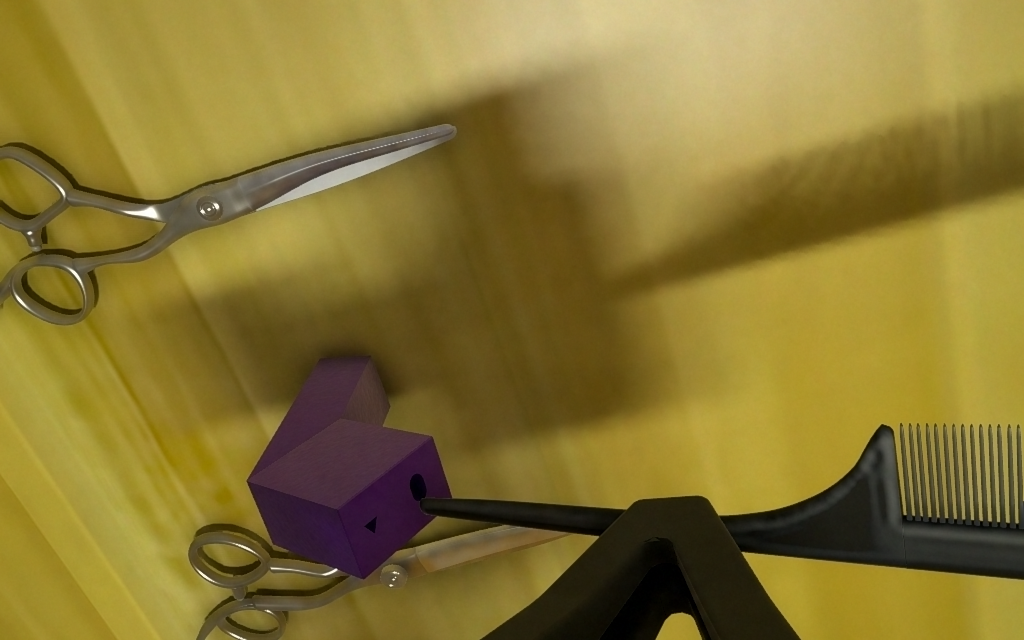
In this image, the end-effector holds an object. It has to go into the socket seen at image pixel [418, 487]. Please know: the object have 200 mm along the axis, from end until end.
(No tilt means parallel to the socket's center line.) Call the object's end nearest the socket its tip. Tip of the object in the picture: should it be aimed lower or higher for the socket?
higher

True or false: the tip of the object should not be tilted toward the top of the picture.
False

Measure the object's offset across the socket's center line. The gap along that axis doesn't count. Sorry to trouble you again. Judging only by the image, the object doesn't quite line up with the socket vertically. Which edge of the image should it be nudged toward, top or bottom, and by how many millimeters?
Top, 3.9 mm

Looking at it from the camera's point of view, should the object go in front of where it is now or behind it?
behind

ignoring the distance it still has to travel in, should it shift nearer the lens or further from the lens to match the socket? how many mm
further from the lens, 6.9 mm

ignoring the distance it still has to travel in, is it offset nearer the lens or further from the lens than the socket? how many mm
nearer the lens, 6.9 mm

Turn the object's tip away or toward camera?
away

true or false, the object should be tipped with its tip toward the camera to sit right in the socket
false

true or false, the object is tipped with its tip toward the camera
true
